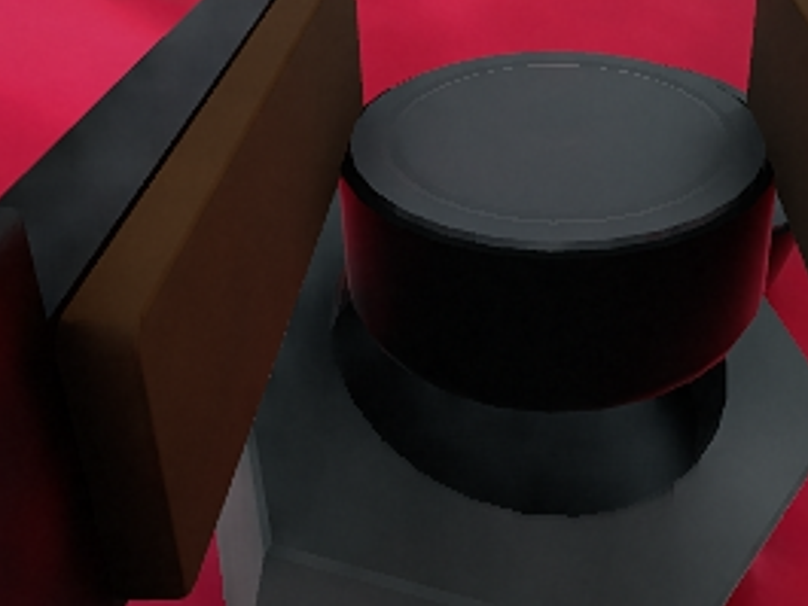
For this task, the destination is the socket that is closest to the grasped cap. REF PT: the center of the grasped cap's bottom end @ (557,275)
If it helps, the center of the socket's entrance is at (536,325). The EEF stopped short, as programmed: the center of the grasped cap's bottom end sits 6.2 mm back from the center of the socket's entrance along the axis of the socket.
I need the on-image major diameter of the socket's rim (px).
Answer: 408 px
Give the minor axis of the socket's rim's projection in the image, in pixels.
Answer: 314 px
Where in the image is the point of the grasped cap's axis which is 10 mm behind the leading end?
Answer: (558,172)
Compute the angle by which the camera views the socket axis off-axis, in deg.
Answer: 43°
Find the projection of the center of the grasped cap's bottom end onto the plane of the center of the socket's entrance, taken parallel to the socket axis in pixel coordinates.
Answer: (540,323)
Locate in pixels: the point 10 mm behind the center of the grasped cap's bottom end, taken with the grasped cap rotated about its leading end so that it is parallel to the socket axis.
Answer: (588,189)
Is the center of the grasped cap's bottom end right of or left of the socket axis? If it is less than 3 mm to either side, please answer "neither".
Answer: neither
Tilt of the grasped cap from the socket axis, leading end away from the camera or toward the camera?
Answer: Toward
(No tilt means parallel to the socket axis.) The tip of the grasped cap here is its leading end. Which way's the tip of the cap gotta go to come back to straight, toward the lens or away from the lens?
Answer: Away
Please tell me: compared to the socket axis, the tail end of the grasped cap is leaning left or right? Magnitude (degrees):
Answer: Left, 16°
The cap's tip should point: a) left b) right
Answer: a
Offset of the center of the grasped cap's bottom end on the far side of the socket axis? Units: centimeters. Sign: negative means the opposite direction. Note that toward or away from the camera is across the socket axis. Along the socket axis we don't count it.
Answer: 0.03
